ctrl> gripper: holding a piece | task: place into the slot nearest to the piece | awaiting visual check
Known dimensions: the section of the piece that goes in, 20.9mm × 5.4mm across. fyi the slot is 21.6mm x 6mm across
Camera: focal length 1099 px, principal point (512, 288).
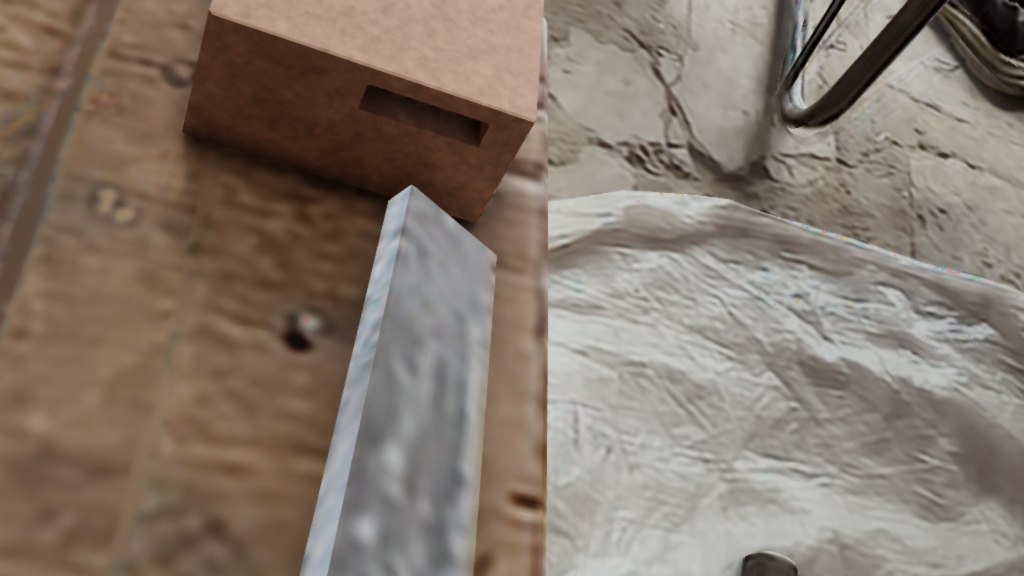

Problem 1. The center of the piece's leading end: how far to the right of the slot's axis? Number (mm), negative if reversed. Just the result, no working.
6

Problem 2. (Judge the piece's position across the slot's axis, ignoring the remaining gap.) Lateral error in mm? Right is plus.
6 mm

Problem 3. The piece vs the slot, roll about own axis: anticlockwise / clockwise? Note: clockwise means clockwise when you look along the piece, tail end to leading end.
Clockwise

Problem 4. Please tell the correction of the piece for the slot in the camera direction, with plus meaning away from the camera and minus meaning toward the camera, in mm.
-5 mm

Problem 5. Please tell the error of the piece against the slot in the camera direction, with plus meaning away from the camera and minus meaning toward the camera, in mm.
+5 mm

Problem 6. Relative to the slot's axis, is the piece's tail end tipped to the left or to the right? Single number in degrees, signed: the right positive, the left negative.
-1.3

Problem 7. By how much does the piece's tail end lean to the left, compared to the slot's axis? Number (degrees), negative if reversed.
1.3

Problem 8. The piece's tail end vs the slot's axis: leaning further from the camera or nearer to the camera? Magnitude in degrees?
Nearer, 10.3°

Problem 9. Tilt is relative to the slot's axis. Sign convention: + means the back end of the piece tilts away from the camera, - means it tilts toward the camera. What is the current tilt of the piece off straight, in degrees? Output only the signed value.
-10.3

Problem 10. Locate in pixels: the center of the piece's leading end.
(447, 227)

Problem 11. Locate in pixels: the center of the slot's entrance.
(424, 116)

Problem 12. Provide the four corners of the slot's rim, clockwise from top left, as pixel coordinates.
(367, 83), (490, 124), (478, 147), (358, 108)

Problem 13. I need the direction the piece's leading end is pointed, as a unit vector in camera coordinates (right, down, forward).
[0.05, -0.66, 0.75]

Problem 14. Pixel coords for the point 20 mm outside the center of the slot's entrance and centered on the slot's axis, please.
(410, 204)

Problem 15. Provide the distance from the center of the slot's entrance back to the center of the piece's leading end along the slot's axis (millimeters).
20 mm

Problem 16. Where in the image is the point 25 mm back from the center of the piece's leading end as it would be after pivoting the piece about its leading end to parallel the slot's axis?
(431, 354)

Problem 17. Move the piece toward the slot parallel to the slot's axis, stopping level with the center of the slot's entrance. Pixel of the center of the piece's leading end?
(457, 142)

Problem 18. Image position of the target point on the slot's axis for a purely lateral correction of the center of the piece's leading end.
(411, 201)
